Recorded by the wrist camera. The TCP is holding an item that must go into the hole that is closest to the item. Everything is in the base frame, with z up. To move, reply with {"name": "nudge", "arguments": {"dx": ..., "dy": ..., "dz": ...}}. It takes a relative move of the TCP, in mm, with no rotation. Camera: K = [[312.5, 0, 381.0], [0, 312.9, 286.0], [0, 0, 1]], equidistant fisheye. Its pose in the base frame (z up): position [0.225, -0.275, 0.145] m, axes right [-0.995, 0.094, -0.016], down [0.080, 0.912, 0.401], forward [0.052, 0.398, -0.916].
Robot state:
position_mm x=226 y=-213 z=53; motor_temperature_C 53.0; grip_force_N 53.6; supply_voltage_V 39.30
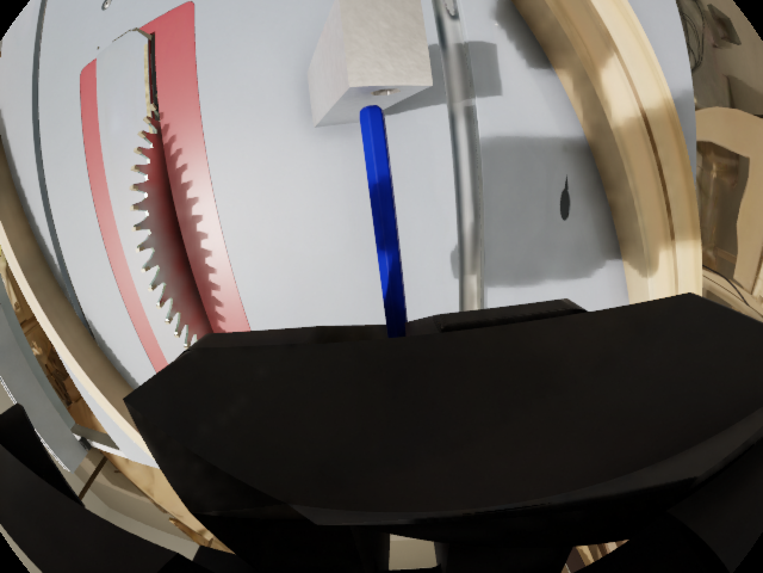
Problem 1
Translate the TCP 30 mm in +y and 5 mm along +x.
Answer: {"name": "nudge", "arguments": {"dx": 5, "dy": 30, "dz": 0}}
